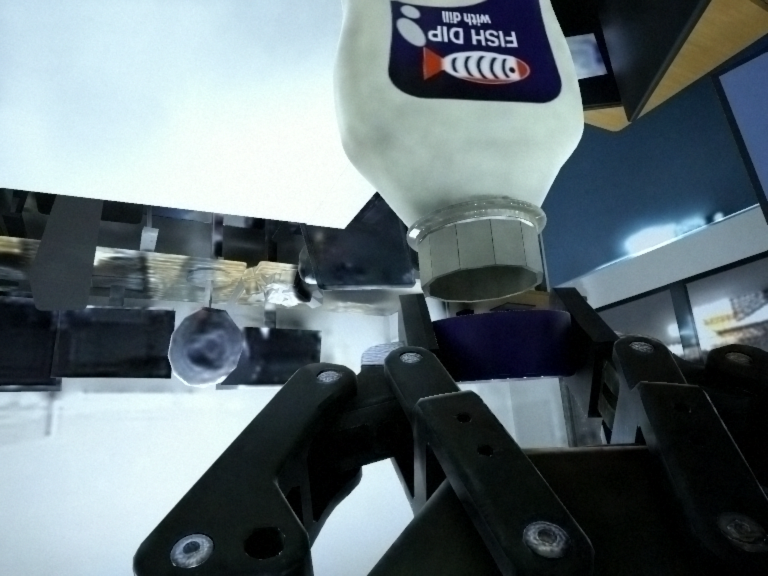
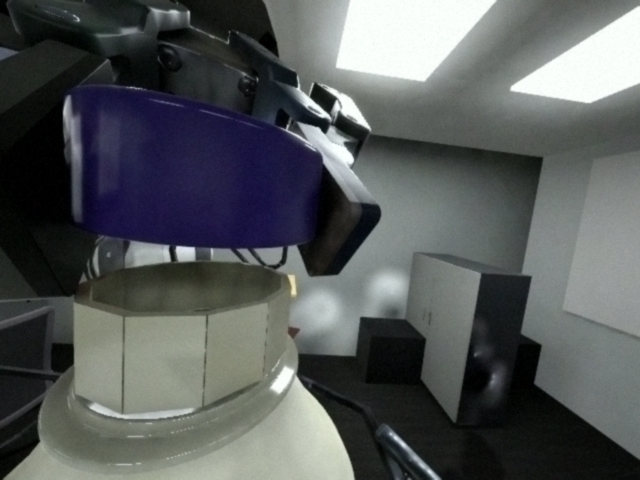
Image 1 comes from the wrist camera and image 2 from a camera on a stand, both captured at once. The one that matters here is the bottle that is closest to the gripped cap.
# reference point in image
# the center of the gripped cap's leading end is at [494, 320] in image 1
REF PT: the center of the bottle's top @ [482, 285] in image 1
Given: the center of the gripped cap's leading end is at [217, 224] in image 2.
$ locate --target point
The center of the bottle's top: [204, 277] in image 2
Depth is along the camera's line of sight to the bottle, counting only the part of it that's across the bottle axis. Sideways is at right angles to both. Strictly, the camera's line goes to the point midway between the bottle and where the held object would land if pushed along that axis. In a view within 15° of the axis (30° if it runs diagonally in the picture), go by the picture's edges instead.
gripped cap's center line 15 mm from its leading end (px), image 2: [221, 147]
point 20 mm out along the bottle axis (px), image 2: [209, 176]
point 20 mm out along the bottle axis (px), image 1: [490, 353]
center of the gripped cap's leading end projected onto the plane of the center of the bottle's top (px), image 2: [214, 275]
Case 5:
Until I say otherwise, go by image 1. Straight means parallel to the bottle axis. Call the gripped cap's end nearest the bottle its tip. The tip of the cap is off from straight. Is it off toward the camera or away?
toward
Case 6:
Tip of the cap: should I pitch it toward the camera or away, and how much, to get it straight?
Away, 6°
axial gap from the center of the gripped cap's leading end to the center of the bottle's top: 11 mm
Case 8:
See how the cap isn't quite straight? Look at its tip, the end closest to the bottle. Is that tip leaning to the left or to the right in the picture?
Right
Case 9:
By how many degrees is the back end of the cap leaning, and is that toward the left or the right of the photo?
2°, toward the left.
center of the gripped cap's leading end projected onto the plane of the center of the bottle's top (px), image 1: [489, 283]
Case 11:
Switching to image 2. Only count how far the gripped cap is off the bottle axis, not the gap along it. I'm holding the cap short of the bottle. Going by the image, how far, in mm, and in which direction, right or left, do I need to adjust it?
2 mm, left
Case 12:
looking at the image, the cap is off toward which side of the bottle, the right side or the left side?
the right side
